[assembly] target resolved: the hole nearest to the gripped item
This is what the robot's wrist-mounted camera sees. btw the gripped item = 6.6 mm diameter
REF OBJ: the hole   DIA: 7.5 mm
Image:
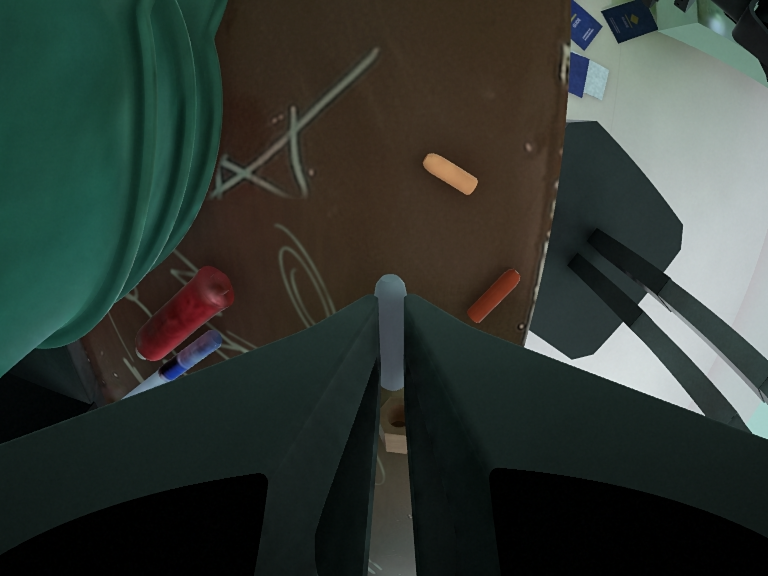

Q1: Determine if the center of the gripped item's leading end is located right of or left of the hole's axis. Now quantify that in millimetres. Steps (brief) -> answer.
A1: Leading end at [393, 382], hole at [399, 415]
Gap along the axis ≈ 26.1 mm
Pushed straight in, it lands at [393, 416]
Its miss has a component of 5.2 px left
Scale that way ≈ 3.29 px/mm
Offset = 5.2 / 3.29 = 1.6 mm
Final answer: left, 1.6 mm
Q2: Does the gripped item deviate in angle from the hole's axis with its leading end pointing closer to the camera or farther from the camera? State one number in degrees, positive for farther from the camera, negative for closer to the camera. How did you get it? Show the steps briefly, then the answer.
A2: Leading end at [393, 382]
20 mm back along its center line: [391, 312]
If it were straight, that would be at [392, 340]
The difference has a component of 32.9 px farther from the camera
At about 4.17 px/mm, that's 32.9 / 4.17 = 7.9 mm
Its rear end leans asin(7.9 / 20) = 23° that way, so its leading end points closer to the camera
Final answer: -23
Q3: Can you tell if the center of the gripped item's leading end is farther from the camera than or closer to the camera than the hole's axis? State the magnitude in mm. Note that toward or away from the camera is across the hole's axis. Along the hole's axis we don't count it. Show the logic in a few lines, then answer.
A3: Leading end at [393, 382], hole at [399, 415]
Gap along the axis ≈ 26.1 mm
Pushed straight in, it lands at [393, 416]
Its miss has a component of 0.9 px closer to the camera
Scale that way ≈ 3.06 px/mm
Offset = 0.9 / 3.06 = 0.3 mm
Final answer: closer, 0.3 mm
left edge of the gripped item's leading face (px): [379, 382]
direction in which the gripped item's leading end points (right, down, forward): [0.04, 0.88, 0.47]
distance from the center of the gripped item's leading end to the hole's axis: 1.6 mm
